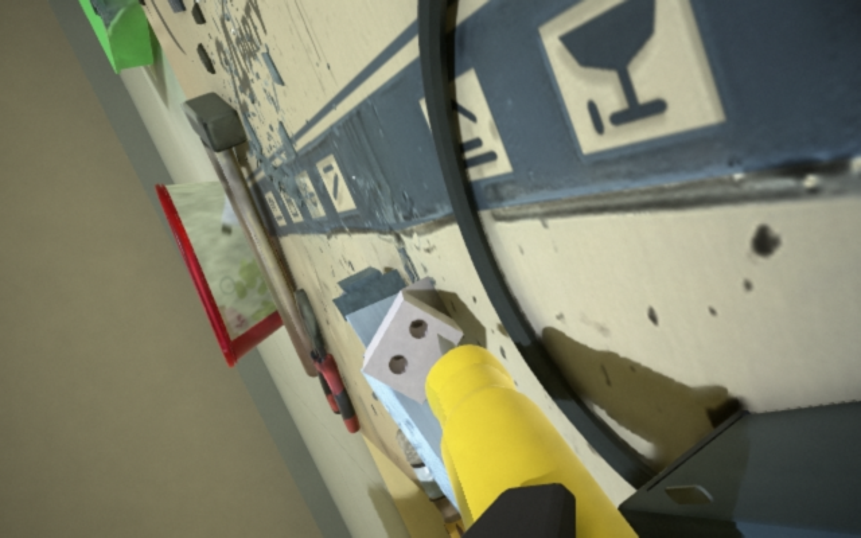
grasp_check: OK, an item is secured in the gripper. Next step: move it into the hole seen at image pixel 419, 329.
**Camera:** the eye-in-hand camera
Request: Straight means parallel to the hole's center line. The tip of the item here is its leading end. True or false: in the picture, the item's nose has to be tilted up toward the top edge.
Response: False

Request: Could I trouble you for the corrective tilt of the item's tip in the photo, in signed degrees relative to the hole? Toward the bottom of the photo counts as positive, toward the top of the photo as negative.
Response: +7.4°

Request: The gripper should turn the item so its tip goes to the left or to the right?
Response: So the tip goes to the right.

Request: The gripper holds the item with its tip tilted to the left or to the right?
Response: The tip is tilted to the left.

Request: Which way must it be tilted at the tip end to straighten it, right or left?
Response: right

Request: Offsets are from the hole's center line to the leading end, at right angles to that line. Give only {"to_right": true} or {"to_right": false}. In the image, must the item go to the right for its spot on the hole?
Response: {"to_right": false}
